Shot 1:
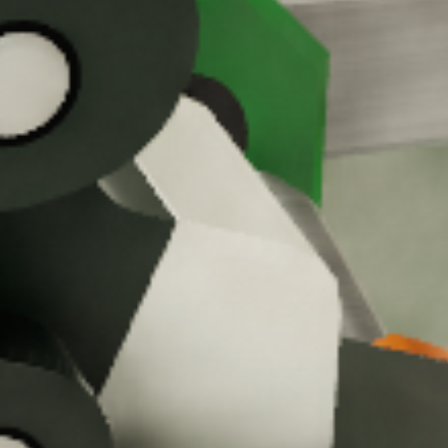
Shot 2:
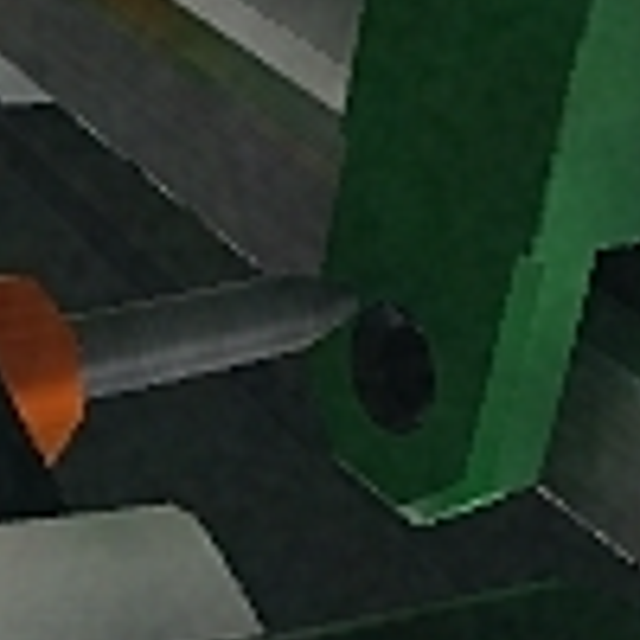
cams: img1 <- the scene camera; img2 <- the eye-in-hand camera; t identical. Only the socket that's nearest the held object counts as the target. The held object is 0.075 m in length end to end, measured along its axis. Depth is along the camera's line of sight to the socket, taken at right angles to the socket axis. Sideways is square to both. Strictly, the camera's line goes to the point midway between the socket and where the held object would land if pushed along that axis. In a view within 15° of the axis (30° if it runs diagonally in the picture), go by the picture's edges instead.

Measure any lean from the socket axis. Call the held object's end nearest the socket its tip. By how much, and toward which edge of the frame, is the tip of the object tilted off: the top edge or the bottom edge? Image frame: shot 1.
9° toward the top edge
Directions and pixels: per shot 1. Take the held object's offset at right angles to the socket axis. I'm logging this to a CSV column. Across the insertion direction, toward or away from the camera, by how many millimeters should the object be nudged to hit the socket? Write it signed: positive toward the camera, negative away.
6.4
